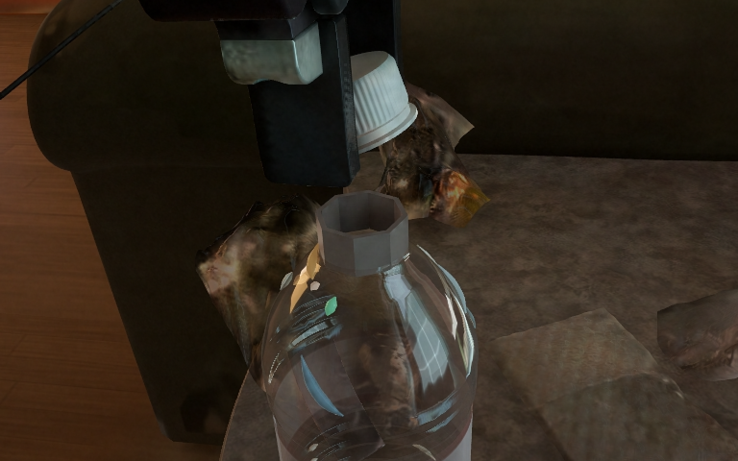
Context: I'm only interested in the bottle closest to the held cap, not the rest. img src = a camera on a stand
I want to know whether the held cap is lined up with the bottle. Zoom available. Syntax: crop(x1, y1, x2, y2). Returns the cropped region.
crop(270, 120, 470, 320)
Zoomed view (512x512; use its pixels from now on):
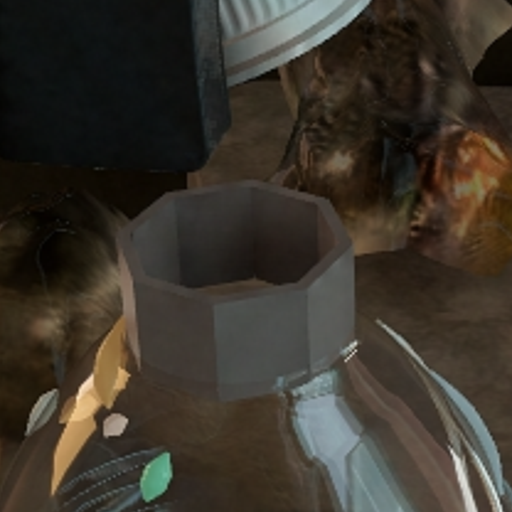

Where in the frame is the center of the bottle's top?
(233, 238)

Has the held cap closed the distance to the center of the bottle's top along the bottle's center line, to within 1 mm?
No

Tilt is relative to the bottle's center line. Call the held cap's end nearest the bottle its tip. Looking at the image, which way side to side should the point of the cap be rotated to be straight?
Left

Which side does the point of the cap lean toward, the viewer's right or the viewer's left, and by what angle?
The viewer's right, 18°

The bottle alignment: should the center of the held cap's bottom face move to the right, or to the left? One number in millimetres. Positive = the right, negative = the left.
-1

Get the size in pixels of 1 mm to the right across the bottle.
9.8

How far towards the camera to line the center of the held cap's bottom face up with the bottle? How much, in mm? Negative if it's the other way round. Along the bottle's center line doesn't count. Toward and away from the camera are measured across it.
0

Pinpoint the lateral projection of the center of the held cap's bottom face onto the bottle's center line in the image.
(221, 33)

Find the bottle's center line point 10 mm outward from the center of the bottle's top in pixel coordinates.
(228, 152)

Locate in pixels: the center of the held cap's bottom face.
(227, 35)

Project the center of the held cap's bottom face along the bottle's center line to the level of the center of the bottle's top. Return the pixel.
(238, 240)

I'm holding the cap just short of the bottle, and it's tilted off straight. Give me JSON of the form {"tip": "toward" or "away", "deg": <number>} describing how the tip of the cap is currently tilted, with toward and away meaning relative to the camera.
{"tip": "toward", "deg": 7}

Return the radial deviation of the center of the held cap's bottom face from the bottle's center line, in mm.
1
